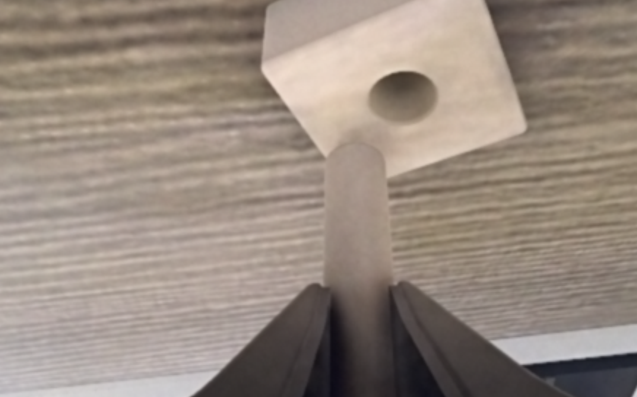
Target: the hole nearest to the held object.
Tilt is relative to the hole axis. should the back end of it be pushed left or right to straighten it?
right
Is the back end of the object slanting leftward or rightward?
It slants leftward.
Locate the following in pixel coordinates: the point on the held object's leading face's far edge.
(358, 181)
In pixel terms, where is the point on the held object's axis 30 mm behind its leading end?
(358, 352)
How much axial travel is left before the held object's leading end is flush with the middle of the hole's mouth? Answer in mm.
3.2 mm
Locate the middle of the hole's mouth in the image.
(403, 101)
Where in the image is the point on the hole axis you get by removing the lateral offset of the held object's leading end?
(405, 116)
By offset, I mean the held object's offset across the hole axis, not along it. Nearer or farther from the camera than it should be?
farther
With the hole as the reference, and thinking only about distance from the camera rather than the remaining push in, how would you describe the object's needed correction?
Closer to the camera
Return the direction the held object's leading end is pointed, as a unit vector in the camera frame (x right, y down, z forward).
[-0.05, -0.73, 0.68]
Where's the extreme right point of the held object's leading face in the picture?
(385, 159)
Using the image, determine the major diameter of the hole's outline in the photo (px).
69 px
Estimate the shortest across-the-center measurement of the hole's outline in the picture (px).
52 px
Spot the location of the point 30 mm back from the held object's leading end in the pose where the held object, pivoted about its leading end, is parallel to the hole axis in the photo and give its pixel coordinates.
(367, 351)
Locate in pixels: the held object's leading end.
(355, 161)
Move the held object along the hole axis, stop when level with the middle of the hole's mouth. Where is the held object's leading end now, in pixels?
(354, 146)
